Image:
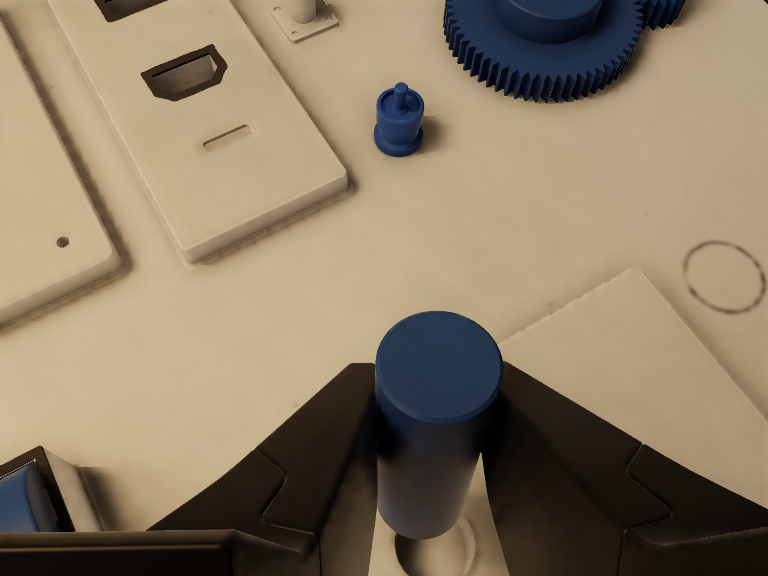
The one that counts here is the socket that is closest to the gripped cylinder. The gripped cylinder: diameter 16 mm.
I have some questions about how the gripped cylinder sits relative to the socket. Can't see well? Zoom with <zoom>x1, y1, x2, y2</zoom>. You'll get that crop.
<zoom>290, 276, 590, 576</zoom>
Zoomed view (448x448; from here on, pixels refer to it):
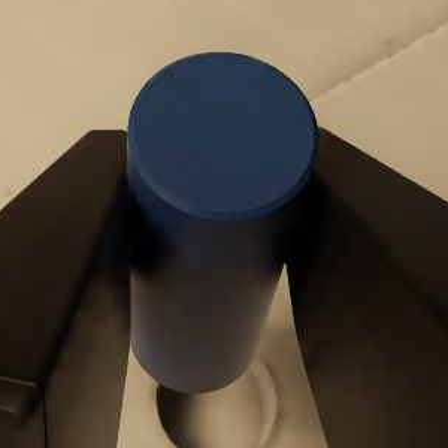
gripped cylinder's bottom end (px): (193,327)
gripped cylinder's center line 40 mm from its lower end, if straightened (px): (223,243)
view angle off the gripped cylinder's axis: 19°
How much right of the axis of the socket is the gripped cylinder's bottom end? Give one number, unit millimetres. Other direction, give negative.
-5.0
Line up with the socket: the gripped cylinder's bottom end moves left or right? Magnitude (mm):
right, 5.0 mm
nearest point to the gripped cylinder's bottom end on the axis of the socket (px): (236,371)
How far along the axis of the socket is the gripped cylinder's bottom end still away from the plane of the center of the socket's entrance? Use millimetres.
Hard to tell when looking along the axis: roughly 24 to 41 mm. A look from the side would help.
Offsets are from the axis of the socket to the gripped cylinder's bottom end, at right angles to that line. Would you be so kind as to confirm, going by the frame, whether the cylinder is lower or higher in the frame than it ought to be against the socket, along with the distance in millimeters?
Higher, 5.1 mm
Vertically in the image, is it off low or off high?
High
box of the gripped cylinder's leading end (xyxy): [127, 263, 260, 394]
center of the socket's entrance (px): (216,399)
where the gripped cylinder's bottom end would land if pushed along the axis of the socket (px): (180,362)
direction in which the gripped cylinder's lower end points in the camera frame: [-0.01, 0.57, 0.82]
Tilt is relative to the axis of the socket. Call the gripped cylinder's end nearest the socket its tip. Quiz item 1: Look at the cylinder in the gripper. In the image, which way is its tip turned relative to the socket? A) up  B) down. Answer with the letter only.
B
